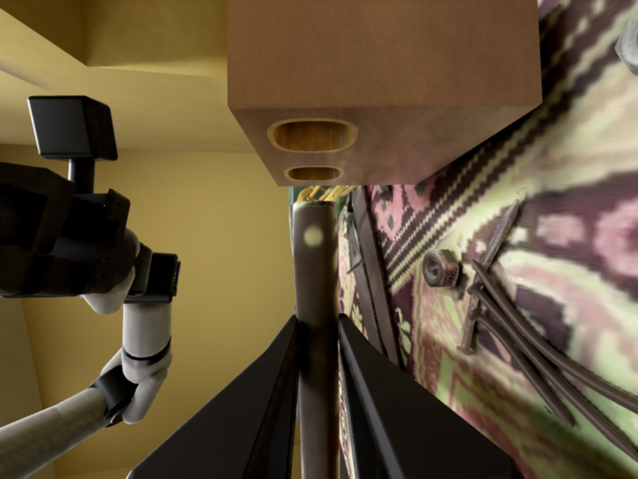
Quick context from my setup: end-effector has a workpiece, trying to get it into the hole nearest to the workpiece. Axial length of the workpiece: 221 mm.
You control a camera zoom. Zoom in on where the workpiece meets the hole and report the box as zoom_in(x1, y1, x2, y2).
zoom_in(180, 110, 450, 380)
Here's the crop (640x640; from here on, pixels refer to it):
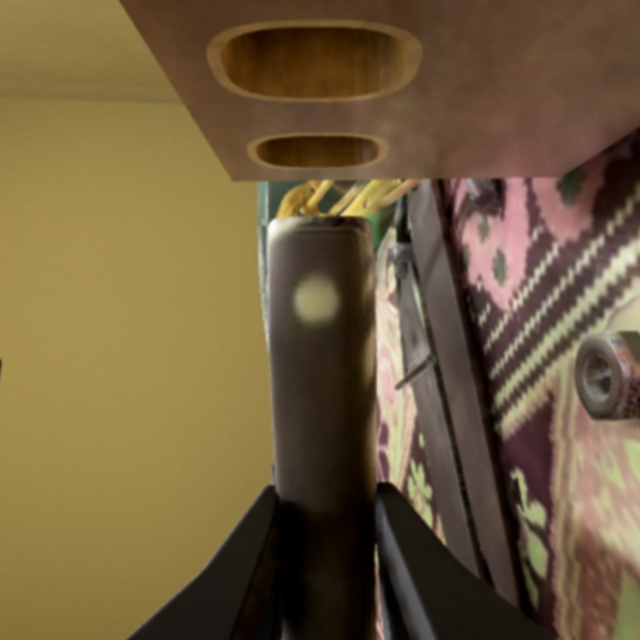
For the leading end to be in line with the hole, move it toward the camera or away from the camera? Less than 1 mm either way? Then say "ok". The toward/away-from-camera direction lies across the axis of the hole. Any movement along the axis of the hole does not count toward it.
toward
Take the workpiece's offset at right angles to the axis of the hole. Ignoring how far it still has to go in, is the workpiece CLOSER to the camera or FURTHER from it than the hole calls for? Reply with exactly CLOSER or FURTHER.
FURTHER
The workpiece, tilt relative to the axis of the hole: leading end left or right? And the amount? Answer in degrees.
left, 1°
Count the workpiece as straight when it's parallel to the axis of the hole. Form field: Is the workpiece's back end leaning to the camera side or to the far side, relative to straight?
The back end leans 7° to the far side.
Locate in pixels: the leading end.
(319,218)
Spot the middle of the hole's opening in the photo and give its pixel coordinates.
(318,153)
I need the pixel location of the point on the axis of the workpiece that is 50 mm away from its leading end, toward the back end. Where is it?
(326,488)
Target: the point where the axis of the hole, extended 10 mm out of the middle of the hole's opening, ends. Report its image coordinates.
(319,213)
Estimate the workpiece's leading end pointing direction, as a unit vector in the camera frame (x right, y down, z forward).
[-0.02, -1.00, -0.08]
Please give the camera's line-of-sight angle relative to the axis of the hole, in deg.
73°
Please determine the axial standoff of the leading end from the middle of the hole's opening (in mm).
9.3 mm
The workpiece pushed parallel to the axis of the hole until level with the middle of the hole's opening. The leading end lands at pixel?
(319,166)
